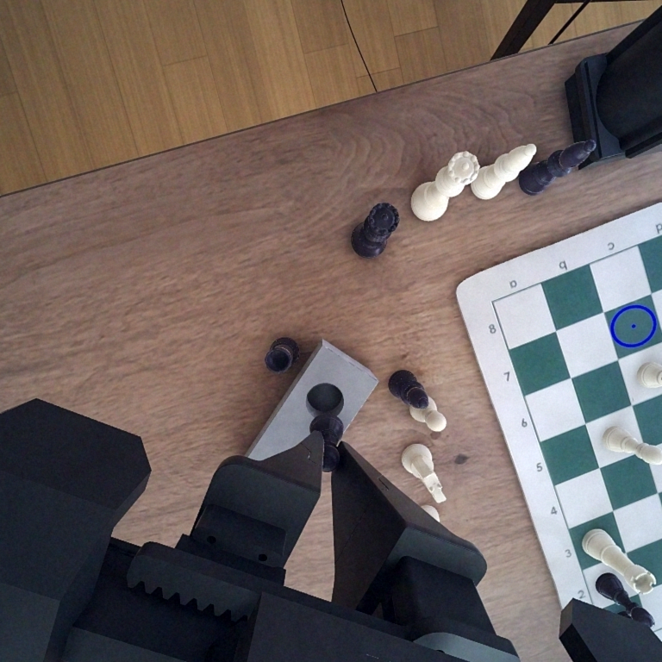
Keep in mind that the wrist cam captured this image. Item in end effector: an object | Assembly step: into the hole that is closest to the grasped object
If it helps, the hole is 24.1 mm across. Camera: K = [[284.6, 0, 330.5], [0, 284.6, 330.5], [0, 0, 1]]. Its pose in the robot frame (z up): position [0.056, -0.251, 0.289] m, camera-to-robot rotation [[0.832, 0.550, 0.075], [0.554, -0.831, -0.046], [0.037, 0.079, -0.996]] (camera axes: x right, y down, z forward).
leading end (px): (326, 428)
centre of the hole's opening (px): (324, 401)
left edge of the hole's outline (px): (305, 402)
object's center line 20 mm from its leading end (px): (326, 451)
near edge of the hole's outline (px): (323, 382)
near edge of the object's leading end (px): (325, 413)
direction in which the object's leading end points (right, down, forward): [-0.02, -0.24, 0.97]
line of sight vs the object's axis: 32.8 degrees
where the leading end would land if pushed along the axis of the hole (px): (326, 418)
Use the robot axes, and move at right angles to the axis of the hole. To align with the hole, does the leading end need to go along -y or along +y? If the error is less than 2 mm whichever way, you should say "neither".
+y
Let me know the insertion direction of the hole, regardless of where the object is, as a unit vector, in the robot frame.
[0.00, 0.00, -1.00]
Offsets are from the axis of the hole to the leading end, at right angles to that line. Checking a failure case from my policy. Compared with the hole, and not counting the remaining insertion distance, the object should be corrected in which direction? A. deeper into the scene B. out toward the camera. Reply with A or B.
B
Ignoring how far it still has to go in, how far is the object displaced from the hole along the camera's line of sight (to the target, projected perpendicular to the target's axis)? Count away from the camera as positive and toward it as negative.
+11 mm
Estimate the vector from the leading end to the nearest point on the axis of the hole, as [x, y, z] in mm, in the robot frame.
[-6.8, 8.7, 0.0]
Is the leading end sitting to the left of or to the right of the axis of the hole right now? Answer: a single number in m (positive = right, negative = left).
0.000
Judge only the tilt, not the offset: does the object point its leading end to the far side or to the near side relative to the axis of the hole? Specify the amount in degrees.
near side, 9.2 degrees
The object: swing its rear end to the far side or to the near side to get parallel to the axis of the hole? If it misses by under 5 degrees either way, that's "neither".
near side
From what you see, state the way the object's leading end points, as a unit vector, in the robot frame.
[-0.08, 0.14, -0.99]
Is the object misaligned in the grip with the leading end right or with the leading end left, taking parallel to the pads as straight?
left
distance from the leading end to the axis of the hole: 0.011 m
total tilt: 9.3 degrees
